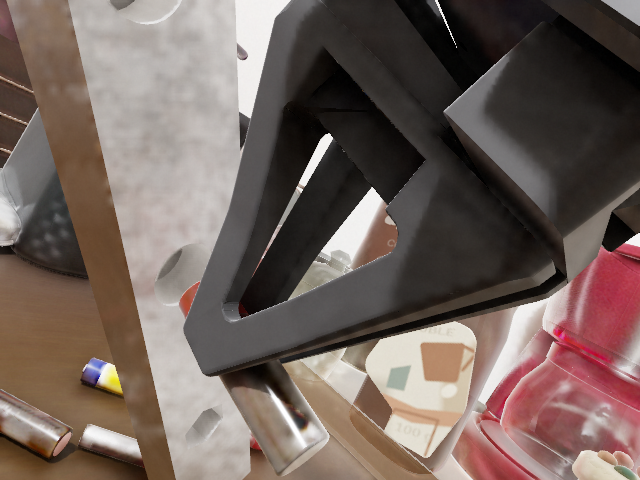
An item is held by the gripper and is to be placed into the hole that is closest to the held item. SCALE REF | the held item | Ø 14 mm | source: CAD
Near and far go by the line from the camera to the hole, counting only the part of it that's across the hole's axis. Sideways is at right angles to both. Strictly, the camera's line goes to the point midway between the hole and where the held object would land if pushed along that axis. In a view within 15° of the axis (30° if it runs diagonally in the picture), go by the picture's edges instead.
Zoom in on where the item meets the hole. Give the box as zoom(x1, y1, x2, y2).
zoom(110, 110, 430, 430)
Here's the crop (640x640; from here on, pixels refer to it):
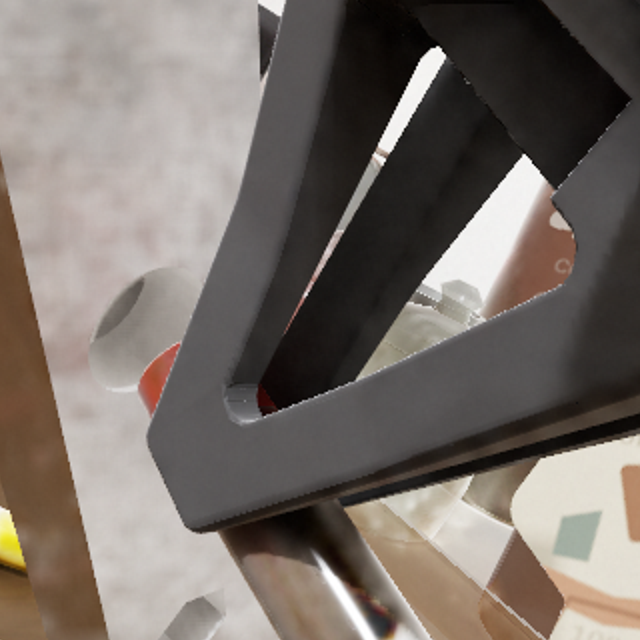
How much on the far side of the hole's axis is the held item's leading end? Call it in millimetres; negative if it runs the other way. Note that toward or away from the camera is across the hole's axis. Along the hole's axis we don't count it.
2
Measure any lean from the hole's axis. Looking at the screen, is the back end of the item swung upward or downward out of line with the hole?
downward
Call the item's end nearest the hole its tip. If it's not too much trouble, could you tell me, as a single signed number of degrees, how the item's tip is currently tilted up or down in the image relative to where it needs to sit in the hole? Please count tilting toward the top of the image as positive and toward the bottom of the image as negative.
+18°
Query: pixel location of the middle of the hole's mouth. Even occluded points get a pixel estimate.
(150, 330)
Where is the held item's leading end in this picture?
(181, 361)
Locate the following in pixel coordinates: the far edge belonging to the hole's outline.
(185, 355)
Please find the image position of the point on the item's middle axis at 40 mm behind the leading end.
(340, 616)
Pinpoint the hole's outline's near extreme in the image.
(110, 301)
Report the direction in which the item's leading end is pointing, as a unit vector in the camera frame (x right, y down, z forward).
[-0.58, -0.68, 0.45]
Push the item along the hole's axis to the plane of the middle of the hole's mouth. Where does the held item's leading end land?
(154, 342)
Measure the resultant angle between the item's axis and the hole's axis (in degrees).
19 degrees
